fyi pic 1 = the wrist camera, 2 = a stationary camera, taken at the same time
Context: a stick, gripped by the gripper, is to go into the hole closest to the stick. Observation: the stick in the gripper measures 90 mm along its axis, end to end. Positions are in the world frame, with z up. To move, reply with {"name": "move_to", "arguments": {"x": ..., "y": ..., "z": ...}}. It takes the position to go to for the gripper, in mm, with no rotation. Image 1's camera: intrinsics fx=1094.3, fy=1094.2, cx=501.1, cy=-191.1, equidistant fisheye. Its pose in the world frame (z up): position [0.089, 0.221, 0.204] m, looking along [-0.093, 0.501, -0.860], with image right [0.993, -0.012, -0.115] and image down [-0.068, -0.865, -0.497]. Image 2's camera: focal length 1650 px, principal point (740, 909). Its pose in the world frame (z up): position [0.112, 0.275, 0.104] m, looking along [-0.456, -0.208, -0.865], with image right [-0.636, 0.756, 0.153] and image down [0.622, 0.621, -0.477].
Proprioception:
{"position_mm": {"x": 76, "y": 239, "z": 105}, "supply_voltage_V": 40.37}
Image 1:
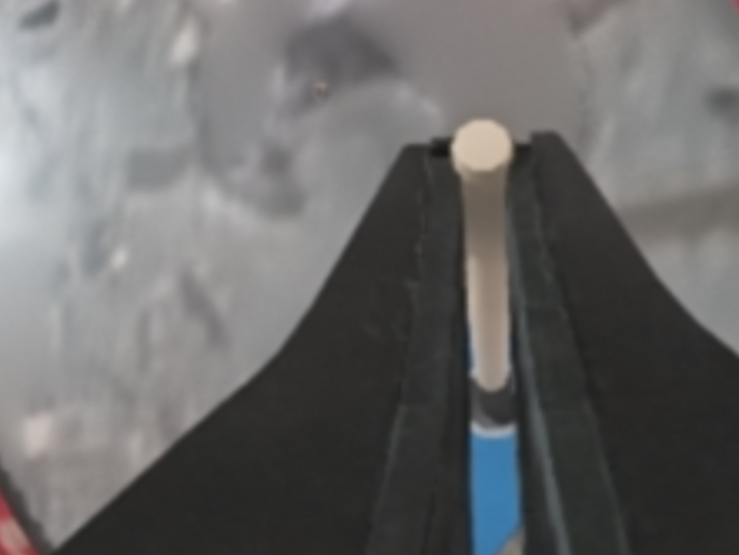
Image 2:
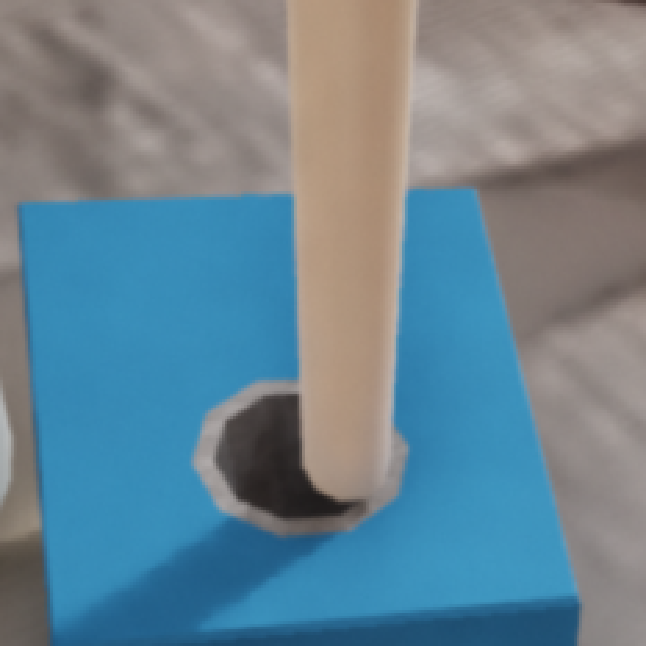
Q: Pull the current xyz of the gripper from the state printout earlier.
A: {"x": 76, "y": 239, "z": 105}

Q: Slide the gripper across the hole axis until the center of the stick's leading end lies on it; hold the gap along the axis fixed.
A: {"name": "move_to", "arguments": {"x": 76, "y": 235, "z": 105}}
